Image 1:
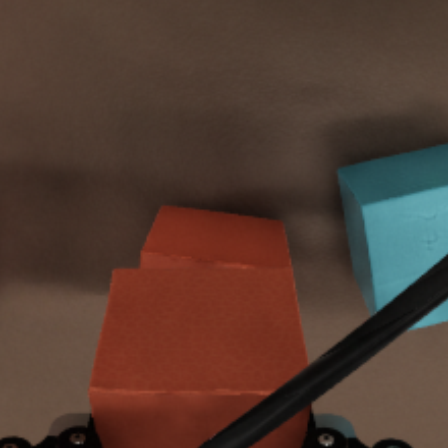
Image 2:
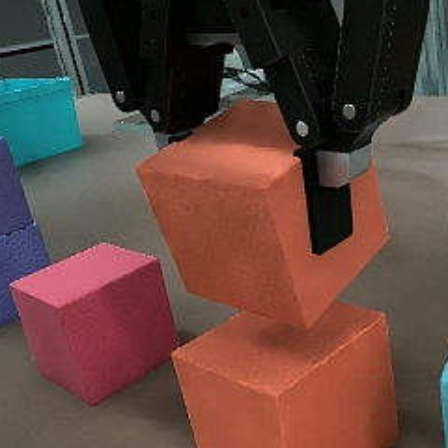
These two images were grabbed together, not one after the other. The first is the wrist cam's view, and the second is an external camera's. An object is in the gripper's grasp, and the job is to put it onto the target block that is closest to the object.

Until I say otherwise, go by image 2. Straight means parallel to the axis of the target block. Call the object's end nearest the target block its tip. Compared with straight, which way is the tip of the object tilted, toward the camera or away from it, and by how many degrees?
Away from the camera, 10°
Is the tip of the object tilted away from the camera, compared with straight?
Yes
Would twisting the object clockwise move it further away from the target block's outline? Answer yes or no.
No
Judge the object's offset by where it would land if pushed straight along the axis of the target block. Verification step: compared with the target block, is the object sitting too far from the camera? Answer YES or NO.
YES
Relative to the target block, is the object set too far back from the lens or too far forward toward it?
Too far back from the lens, 10.0 mm.
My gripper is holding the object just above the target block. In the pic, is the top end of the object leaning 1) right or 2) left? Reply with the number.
2
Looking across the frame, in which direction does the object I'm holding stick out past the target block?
To the right.
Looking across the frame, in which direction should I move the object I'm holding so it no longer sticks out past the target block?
To the left.
